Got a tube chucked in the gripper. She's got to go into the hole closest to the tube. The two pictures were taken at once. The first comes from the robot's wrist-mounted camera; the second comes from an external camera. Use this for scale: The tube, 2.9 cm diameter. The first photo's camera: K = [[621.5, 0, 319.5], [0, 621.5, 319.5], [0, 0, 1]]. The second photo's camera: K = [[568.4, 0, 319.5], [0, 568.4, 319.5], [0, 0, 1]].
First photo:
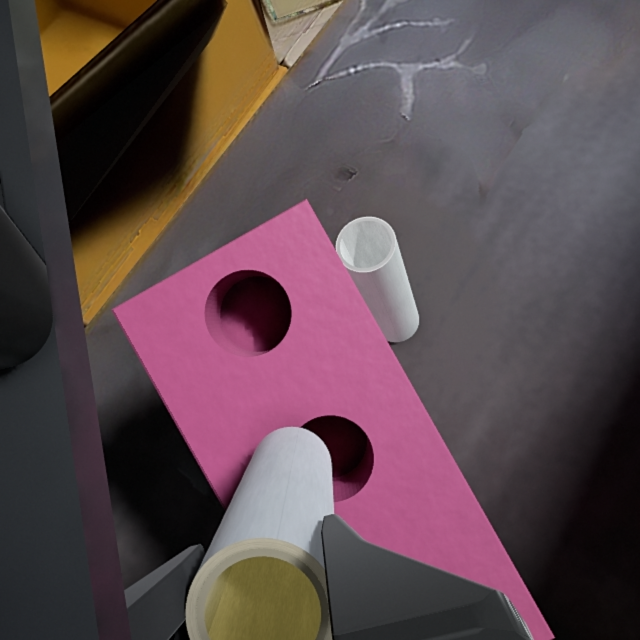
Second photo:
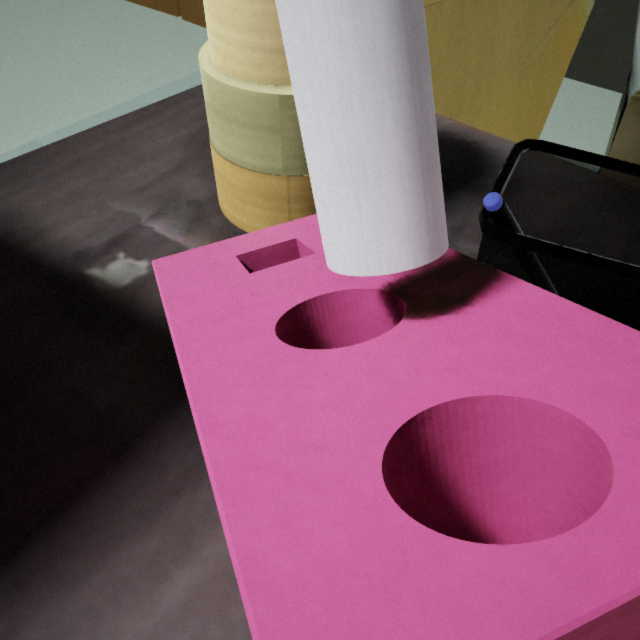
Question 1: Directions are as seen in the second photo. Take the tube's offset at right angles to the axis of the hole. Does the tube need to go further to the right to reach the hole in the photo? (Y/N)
N

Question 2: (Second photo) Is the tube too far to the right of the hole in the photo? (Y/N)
Y

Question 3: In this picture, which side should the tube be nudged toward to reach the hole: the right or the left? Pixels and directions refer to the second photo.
It should be nudged toward the left.

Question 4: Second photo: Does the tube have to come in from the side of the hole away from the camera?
No
